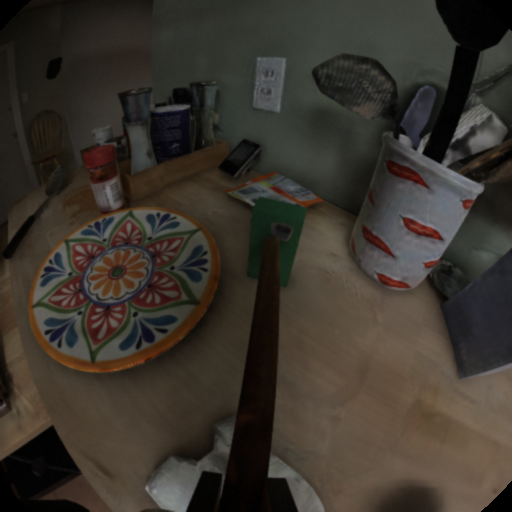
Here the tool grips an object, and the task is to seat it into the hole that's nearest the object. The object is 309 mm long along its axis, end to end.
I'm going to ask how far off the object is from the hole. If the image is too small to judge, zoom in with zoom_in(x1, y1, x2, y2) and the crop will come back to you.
zoom_in(240, 190, 340, 290)
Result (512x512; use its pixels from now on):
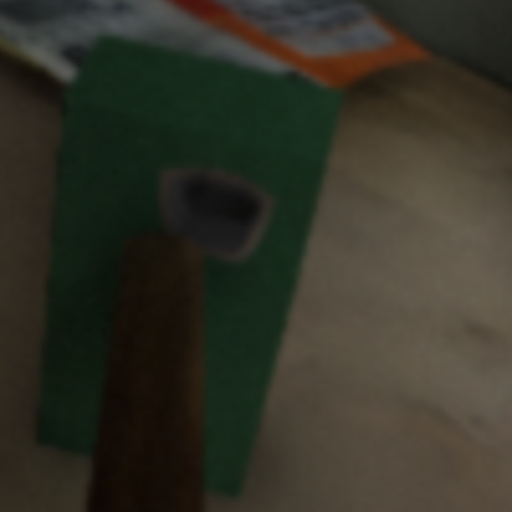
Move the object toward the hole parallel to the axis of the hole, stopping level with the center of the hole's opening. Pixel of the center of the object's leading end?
[172, 234]
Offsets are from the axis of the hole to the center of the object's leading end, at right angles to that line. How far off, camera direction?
8.1 mm too far from the camera.
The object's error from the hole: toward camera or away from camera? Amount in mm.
Away from camera, 8.1 mm.
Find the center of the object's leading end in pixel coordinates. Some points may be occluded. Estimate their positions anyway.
[161, 261]
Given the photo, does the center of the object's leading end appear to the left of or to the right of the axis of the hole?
left
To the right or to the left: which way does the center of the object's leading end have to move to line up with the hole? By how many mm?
right, 5.8 mm
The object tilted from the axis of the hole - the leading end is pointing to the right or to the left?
left
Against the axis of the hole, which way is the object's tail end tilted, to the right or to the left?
right
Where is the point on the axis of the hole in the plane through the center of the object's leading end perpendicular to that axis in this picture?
[202, 240]
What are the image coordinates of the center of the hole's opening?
[212, 213]
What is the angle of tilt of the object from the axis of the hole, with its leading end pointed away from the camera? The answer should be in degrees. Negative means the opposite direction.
+13
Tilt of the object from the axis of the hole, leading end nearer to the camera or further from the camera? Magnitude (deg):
further, 13°
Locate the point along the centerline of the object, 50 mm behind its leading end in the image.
[148, 419]
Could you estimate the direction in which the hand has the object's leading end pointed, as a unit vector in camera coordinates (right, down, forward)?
[0.09, -0.53, 0.84]
